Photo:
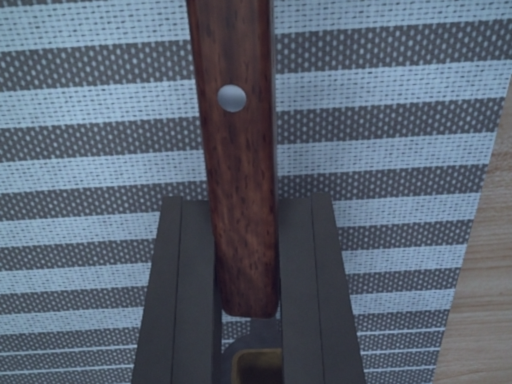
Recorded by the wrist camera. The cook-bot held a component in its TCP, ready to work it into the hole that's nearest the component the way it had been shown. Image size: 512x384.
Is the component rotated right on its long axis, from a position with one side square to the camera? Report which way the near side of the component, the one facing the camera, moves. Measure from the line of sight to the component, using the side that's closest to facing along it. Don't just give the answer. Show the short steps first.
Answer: Across its leading end, its midline runs from x=226, y=305 to x=277, y=310
Square to the camera, that would run from x=225, y=309 to x=277, y=306
So it's rolled about 11° left
Final answer: no
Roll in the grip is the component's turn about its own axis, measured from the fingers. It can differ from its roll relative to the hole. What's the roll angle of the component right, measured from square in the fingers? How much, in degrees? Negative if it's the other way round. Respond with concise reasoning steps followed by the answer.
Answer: Across its leading end, its midline runs from x=226, y=305 to x=277, y=310
Square in the fingers, that would run from x=225, y=308 to x=277, y=307
So it's rolled about 8° left
Final answer: -8
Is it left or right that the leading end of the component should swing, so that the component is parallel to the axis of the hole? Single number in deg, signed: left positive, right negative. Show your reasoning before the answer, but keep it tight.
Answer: Leading end at x=251, y=308
50 mm back along its center line: x=240, y=144
If it were straight, that would be at x=237, y=139
The difference has a component of 2.5 px right
At about 4.9 px/mm, that's 2.5 / 4.9 = 0.5 mm
Its rear end leans asin(0.5 / 50) = 1° that way, so its leading end points left
Final answer: -1
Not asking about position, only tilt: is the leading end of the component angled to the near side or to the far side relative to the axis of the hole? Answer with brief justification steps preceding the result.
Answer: Leading end at x=251, y=308
50 mm back along its center line: x=240, y=144
If it were straight, that would be at x=237, y=139
The difference has a component of 4.9 px to the near side
At about 2.28 px/mm, that's 4.9 / 2.28 = 2.1 mm
Its rear end leans asin(2.1 / 50) = 2° that way, so its leading end points to the far side
Final answer: far side
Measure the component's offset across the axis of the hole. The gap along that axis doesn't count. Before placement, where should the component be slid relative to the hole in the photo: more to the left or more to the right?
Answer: It should be slid more to the right.
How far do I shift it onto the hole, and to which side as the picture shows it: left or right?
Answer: 2.2 mm to the right
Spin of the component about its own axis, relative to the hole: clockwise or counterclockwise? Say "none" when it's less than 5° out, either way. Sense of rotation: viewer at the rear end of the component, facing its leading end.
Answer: clockwise
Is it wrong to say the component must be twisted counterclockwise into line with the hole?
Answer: No
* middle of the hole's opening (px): x=264, y=369
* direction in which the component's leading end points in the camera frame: [0.04, 0.81, 0.59]
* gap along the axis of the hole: 26.1 mm
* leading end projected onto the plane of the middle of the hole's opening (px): x=256, y=369
